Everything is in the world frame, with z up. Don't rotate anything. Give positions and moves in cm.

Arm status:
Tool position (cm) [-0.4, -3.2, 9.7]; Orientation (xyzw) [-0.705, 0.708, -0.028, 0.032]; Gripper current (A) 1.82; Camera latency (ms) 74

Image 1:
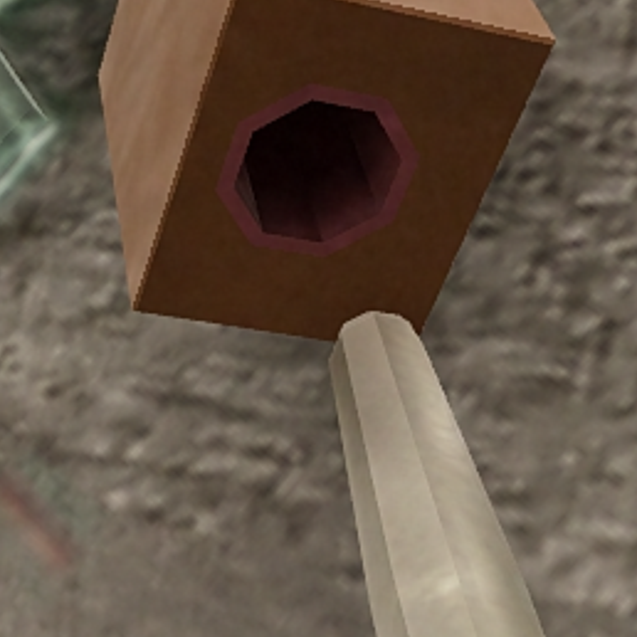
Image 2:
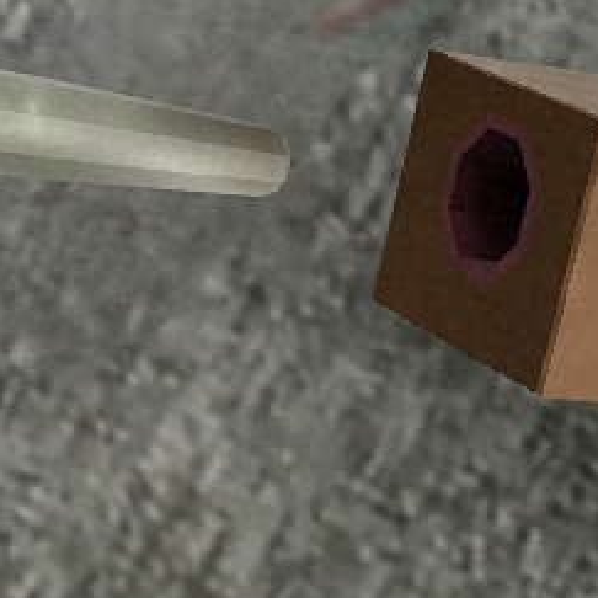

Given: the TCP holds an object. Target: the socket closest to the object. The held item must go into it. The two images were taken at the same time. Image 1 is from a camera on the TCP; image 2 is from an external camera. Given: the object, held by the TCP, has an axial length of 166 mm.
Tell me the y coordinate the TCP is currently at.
-3.2 cm
